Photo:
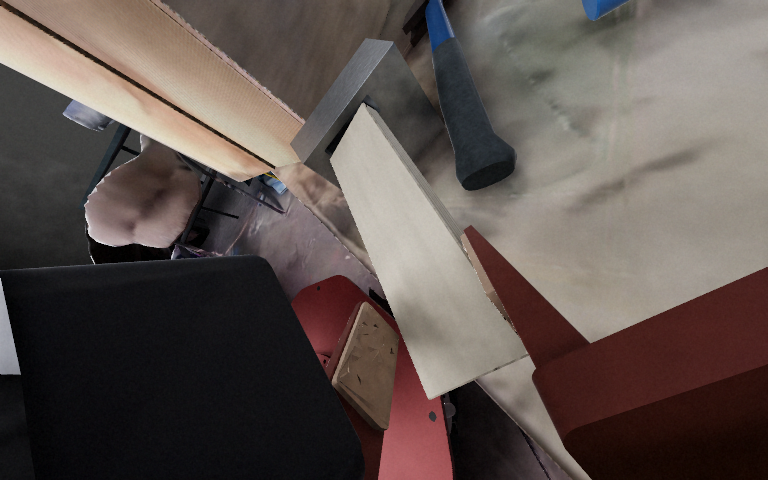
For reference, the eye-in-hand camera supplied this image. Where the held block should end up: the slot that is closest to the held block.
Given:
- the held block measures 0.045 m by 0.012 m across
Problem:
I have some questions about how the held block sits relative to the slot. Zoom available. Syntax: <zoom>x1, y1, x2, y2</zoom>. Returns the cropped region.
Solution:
<zoom>200, 0, 600, 400</zoom>
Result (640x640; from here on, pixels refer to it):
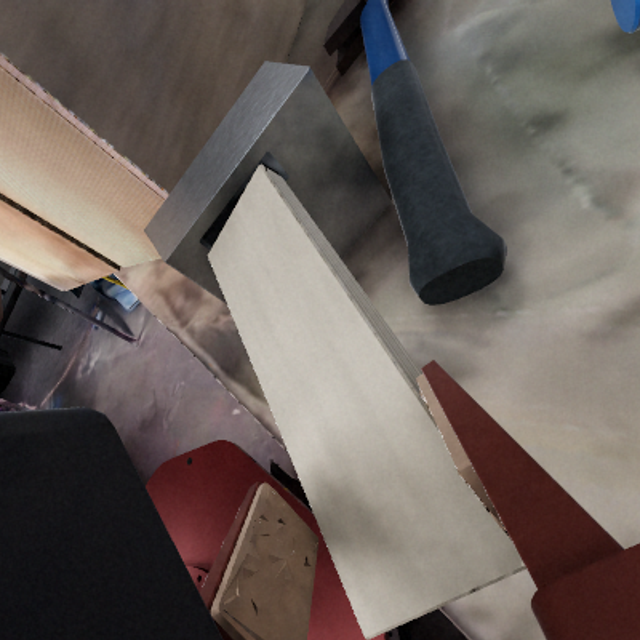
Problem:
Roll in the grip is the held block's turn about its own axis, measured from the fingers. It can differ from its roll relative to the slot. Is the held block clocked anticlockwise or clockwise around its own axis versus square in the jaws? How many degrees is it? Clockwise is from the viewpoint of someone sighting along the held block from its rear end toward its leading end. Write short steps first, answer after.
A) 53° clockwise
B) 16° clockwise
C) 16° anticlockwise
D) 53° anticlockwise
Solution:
Across its leading end, its midline runs from (218, 260) to (271, 170)
Square in the fingers, that would run from (207, 254) to (281, 179)
So it's rolled about 16° anticlockwise
=> C
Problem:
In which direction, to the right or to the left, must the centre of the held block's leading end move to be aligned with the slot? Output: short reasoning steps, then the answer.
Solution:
Leading end at (242, 218), slot at (244, 208)
Gap along the axis ≈ 9.5 mm
Pushed straight in, it lands at (234, 211)
Its miss has a component of 9.8 px to the left
Scale that way ≈ 2.12 px/mm
Offset = 9.8 / 2.12 = 4.6 mm
=> right
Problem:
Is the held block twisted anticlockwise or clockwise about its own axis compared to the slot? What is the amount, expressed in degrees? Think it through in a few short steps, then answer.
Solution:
Across its leading end, its midline runs from (218, 260) to (271, 170)
Matched to the slot, that would run from (207, 254) to (281, 179)
So it's rolled about 15° anticlockwise
=> anticlockwise, 15°
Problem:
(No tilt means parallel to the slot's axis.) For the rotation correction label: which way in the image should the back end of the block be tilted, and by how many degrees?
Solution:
Right, 6°
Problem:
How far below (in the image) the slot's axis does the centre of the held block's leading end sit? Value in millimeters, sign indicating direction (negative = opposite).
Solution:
0.5
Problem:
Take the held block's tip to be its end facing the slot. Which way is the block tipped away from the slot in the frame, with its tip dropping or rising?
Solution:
rising
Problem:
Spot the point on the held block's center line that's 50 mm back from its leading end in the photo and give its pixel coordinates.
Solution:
(283, 292)
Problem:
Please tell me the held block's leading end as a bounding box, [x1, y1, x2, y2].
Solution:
[206, 162, 282, 264]
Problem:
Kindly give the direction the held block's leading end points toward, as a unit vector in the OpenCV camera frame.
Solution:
[-0.36, -0.76, 0.54]
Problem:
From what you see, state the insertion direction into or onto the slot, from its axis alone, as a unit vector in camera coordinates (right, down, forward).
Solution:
[-0.47, -0.59, 0.66]
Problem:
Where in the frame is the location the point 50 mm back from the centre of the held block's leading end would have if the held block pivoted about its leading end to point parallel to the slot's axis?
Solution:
(298, 264)
